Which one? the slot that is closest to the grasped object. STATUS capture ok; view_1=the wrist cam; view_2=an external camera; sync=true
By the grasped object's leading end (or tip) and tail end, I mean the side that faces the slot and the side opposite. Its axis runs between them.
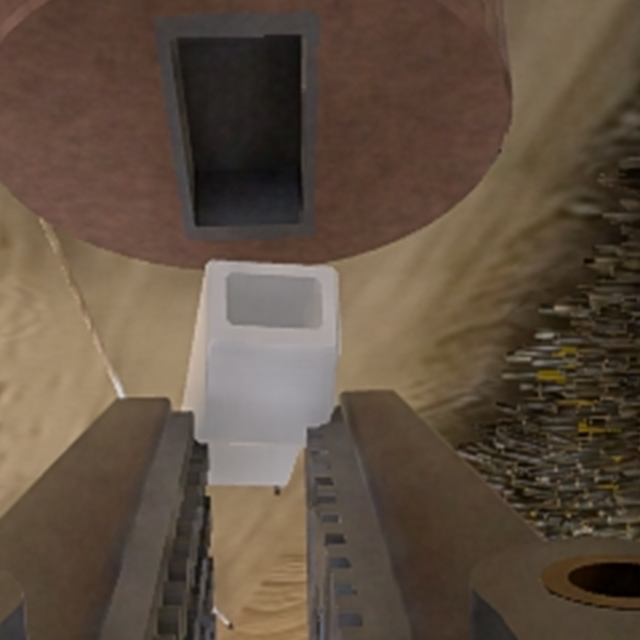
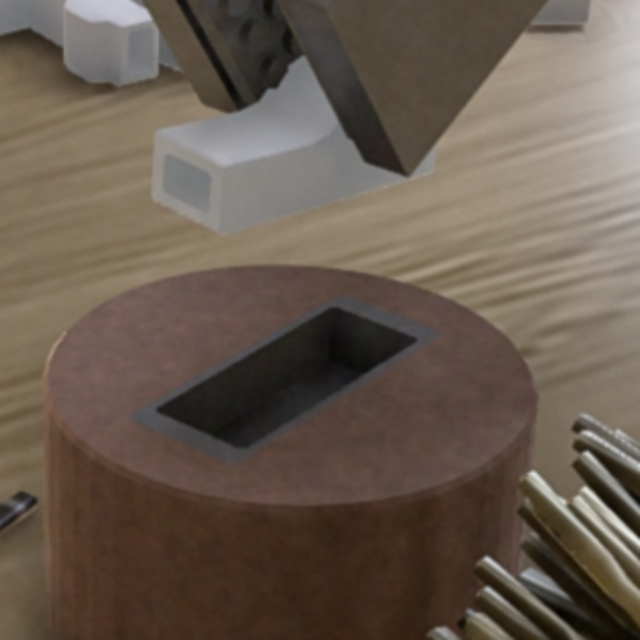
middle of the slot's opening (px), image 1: (243, 142)
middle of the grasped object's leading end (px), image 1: (250, 349)
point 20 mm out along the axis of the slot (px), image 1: (249, 352)
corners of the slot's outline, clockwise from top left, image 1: (168, 38), (306, 34), (303, 224), (194, 227)
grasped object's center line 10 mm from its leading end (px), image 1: (253, 458)
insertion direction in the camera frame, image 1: [-0.04, -0.96, 0.27]
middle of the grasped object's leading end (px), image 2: (296, 187)
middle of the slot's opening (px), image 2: (290, 373)
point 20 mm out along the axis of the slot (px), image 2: (298, 180)
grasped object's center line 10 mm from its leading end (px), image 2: (304, 82)
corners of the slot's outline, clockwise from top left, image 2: (152, 410), (333, 305), (420, 339), (242, 450)
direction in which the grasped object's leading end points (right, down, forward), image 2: [-0.07, 0.92, 0.38]
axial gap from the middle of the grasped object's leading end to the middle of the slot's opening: 0.0195 m
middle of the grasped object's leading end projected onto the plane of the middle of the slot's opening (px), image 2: (288, 375)
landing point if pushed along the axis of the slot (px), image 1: (245, 145)
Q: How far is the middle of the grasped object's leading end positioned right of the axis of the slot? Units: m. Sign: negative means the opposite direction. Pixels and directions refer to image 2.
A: -0.0002
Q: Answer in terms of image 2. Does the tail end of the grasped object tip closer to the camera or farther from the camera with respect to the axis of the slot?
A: farther
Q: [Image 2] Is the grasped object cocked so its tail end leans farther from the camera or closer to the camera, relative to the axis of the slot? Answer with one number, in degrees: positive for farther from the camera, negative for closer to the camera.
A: 3
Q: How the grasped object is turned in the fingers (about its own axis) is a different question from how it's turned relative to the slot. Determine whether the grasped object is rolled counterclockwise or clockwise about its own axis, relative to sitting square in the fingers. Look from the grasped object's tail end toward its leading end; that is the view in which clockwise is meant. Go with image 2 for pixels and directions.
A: clockwise
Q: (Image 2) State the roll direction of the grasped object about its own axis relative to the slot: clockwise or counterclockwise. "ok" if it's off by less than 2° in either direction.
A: clockwise
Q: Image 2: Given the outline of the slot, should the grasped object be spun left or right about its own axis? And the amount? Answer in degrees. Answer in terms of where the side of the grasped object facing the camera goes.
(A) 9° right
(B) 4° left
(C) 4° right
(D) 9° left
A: A
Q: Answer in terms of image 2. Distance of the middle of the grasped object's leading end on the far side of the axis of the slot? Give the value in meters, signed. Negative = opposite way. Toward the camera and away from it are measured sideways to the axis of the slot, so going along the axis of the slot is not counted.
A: -0.0004
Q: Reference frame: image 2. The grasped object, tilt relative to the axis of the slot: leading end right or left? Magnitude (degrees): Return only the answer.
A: left, 2°
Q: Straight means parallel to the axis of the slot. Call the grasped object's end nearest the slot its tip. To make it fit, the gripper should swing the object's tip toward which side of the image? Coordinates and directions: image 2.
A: Right
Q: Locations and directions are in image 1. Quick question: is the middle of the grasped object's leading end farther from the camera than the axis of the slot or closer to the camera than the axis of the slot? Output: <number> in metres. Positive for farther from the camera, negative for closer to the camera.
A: 0.0004
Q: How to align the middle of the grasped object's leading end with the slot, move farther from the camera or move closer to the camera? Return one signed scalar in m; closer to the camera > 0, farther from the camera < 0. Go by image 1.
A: 0.0004
